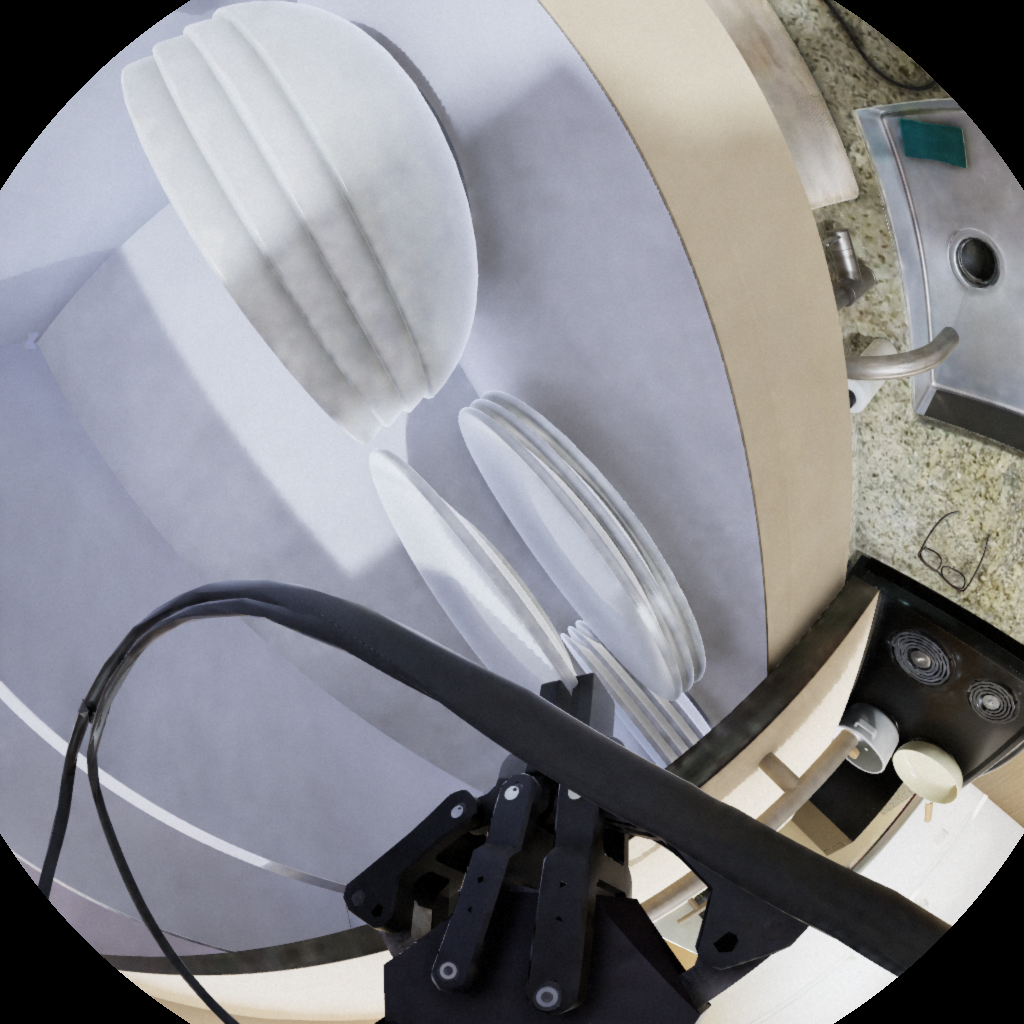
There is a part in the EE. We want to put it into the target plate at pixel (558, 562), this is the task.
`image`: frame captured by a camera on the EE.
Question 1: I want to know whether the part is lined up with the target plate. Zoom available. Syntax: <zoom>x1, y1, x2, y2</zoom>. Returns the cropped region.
<zoom>340, 200, 930, 790</zoom>
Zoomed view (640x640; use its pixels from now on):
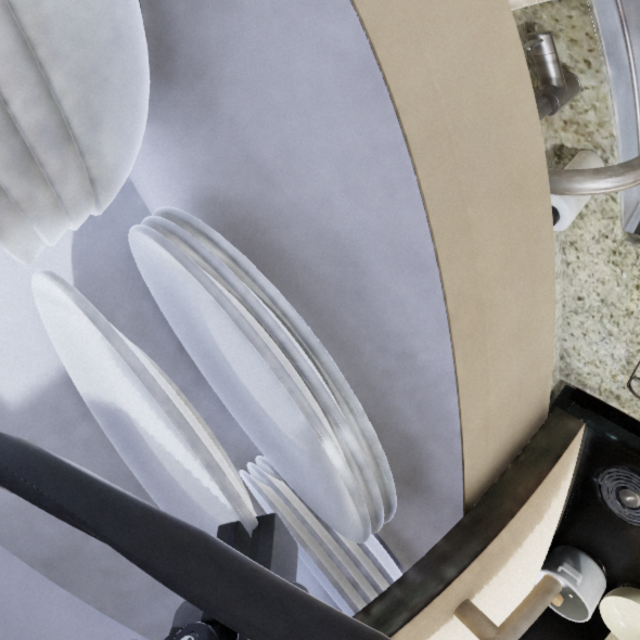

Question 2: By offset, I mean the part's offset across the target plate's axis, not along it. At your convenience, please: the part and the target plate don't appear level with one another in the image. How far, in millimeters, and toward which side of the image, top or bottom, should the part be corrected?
Toward the bottom, 1 mm

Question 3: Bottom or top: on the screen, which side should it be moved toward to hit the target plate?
bottom

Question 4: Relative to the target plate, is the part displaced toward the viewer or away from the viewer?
Toward the viewer

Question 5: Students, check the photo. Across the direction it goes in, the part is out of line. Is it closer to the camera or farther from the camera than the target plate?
Closer

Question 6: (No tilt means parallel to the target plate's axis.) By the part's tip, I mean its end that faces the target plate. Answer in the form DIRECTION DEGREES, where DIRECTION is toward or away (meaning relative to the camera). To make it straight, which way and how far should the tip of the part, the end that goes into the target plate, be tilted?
toward 14

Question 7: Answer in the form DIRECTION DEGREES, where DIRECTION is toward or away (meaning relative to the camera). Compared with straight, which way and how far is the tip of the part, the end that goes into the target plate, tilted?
away 14
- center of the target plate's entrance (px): (237,393)
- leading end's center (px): (175,436)
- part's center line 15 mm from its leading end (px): (152,452)
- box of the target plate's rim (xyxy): [132, 236, 358, 537]
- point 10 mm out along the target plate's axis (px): (223,403)
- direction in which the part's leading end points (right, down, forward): [0.78, -0.52, 0.34]
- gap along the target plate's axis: 43 mm
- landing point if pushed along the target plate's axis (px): (239,389)
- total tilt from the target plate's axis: 14°
